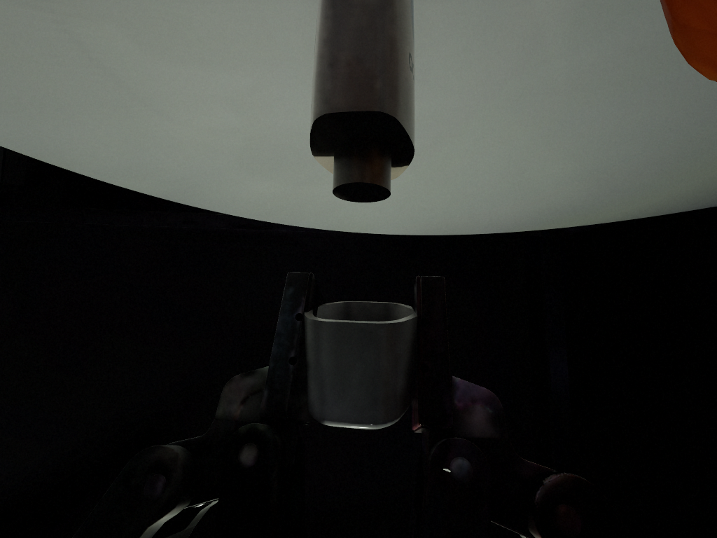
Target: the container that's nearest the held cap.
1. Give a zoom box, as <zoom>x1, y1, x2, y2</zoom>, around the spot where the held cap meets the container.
<zoom>130, 90, 480, 440</zoom>
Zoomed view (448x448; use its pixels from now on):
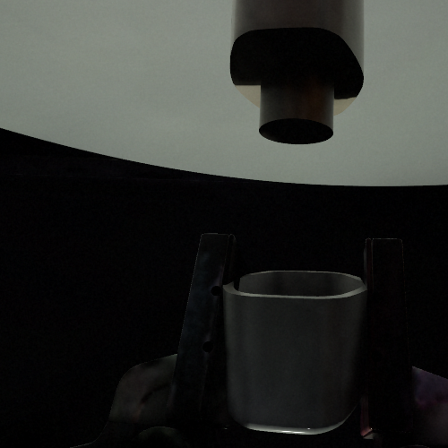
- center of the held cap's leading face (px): [298, 280]
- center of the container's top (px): [296, 133]
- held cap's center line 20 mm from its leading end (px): [297, 371]
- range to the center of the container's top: 10.1 cm
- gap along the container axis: 35.3 mm
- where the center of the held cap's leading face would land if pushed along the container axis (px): [302, 126]
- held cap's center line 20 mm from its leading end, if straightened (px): [296, 373]
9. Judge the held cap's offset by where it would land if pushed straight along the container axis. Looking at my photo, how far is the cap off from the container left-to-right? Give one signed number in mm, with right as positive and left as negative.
+1.5 mm
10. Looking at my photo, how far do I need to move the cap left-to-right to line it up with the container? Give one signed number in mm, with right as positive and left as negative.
-1.5 mm
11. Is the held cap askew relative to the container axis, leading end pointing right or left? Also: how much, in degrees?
left, 0.8°
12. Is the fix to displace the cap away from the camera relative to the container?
Yes
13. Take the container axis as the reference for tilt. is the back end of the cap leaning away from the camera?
yes
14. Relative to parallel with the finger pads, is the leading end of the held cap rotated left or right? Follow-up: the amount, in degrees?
left, 0.2°
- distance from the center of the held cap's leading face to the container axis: 5.2 mm
